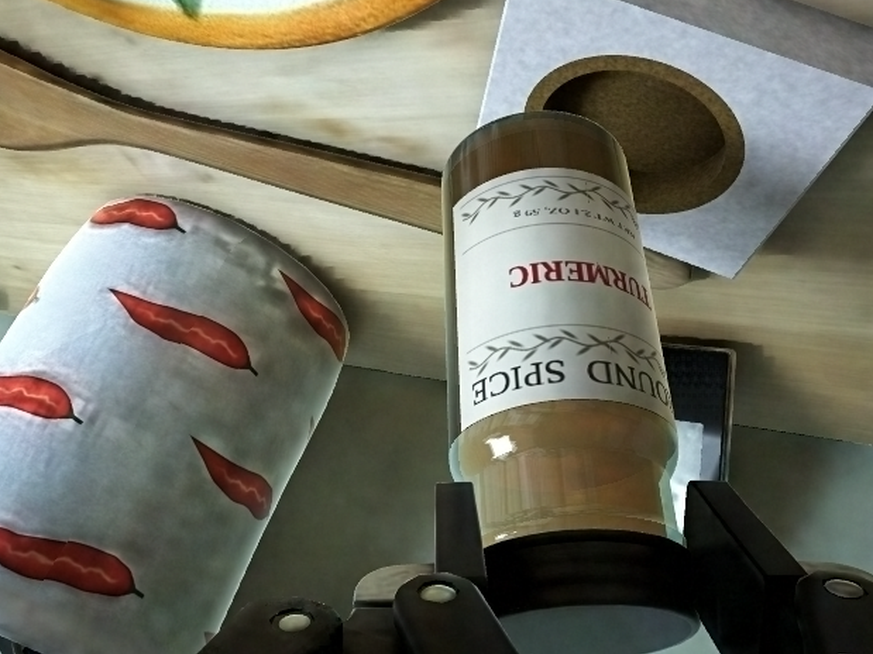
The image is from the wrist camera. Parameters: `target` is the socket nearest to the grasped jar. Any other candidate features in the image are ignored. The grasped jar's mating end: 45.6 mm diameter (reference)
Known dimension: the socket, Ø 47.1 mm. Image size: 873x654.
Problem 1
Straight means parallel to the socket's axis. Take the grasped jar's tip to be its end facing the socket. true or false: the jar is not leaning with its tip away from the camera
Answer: false

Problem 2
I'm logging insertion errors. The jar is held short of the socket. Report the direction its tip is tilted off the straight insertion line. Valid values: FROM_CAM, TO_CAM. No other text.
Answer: FROM_CAM

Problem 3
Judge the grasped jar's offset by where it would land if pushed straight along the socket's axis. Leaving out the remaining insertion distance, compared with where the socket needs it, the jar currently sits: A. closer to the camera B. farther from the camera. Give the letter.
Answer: B

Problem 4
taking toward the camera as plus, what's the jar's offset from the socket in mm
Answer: -3 mm

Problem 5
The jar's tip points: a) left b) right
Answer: a

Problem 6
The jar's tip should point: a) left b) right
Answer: b

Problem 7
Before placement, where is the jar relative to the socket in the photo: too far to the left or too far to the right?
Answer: It's too far to the left.

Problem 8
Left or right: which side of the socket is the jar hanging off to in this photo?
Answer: left
